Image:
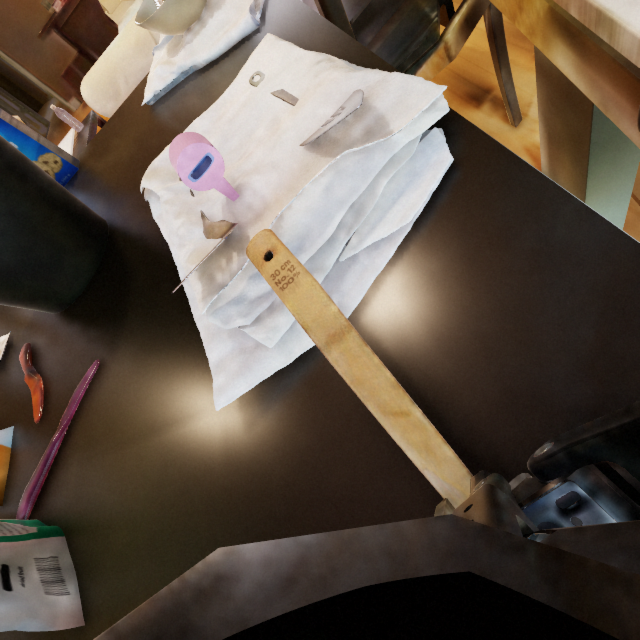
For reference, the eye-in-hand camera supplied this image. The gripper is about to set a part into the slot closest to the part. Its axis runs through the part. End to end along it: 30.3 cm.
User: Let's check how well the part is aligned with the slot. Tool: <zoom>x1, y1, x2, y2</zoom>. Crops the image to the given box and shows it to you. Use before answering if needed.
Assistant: <zoom>120, 100, 380, 360</zoom>
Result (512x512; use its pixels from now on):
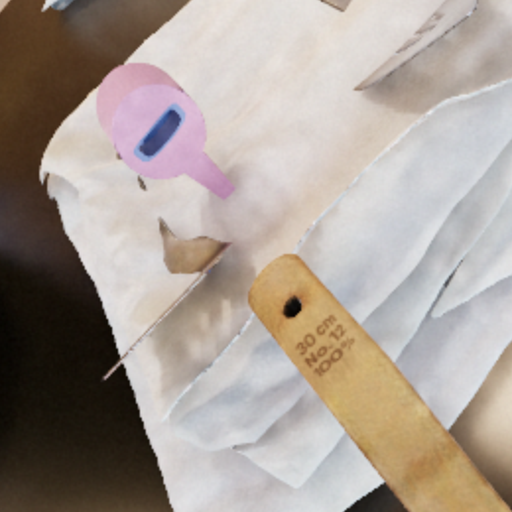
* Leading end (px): [268, 274]

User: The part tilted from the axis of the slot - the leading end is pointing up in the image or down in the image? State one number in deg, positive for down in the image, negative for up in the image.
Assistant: -6

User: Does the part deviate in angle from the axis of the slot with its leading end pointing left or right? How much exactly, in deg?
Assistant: Left, 4°

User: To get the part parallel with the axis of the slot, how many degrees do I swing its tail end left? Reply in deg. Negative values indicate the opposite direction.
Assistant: 4
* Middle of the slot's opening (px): [160, 134]
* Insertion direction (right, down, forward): [-0.48, -0.62, 0.62]
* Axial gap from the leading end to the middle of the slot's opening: 125 mm
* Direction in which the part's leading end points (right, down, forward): [-0.55, -0.67, 0.51]
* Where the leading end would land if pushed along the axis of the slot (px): [161, 134]
